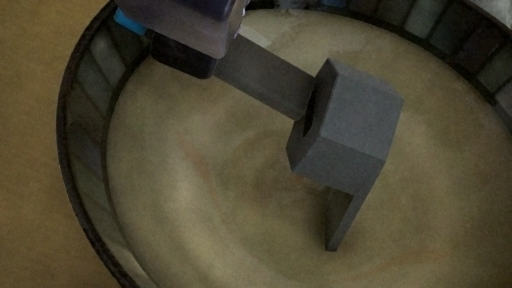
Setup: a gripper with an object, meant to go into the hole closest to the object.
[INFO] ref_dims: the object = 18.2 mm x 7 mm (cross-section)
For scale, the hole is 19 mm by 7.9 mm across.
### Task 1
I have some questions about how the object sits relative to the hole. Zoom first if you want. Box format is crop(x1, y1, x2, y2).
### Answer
crop(200, 10, 340, 150)
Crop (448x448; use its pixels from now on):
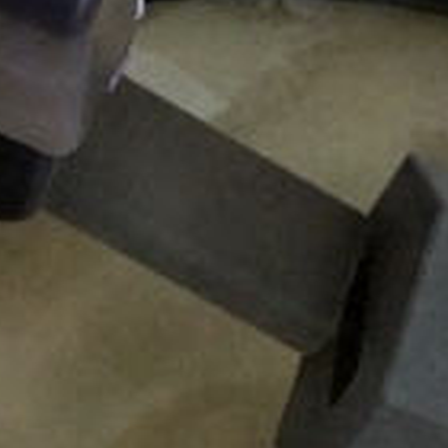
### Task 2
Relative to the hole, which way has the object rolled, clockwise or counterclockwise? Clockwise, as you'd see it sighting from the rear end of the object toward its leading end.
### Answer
Clockwise
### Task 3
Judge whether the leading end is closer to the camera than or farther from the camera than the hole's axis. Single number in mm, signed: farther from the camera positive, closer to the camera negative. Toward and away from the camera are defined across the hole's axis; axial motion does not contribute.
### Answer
4
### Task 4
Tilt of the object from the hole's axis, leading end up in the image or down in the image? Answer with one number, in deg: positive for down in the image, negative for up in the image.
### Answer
7.7
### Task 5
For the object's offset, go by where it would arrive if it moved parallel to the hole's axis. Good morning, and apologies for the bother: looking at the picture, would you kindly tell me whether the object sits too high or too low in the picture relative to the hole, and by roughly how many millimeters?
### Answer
Too high, by 4 mm
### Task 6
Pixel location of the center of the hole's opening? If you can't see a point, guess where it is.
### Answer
[351, 330]
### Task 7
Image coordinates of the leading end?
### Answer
[342, 288]
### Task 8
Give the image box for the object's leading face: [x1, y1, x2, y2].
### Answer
[307, 214, 376, 364]
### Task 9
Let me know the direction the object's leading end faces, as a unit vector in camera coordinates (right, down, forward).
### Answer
[0.86, 0.47, 0.20]
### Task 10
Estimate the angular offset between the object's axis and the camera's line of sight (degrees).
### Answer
76.1°
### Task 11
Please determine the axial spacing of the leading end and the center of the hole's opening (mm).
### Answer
2 mm
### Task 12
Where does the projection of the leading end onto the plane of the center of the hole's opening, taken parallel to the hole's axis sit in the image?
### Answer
[357, 294]
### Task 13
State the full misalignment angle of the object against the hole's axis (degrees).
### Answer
7.8°
